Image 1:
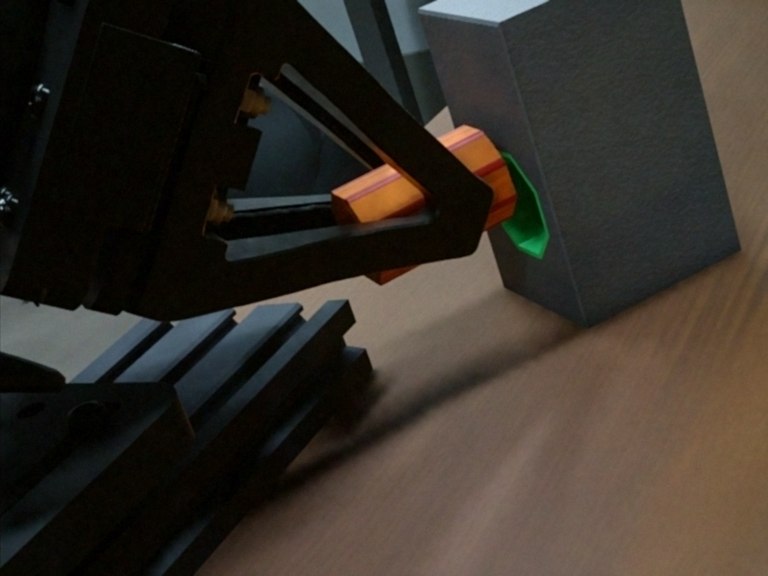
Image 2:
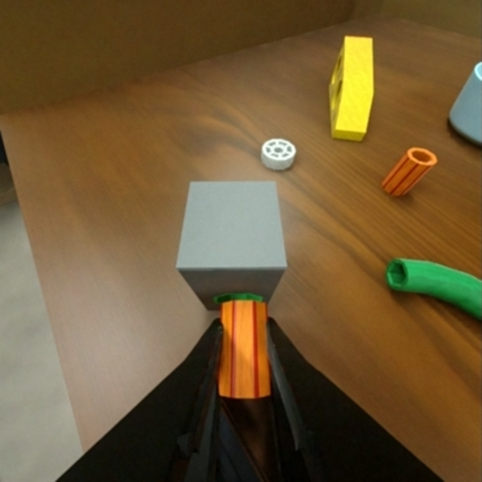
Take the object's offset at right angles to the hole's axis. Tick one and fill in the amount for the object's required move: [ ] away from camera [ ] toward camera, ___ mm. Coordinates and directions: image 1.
Away from camera, 6.7 mm
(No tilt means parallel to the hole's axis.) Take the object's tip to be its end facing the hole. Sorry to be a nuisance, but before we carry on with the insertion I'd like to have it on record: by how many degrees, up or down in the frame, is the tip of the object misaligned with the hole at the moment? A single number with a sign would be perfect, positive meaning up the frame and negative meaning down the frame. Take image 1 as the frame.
+2°
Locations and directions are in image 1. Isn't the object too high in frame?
Yes
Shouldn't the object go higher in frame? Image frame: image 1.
No
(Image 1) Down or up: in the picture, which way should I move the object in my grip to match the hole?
down
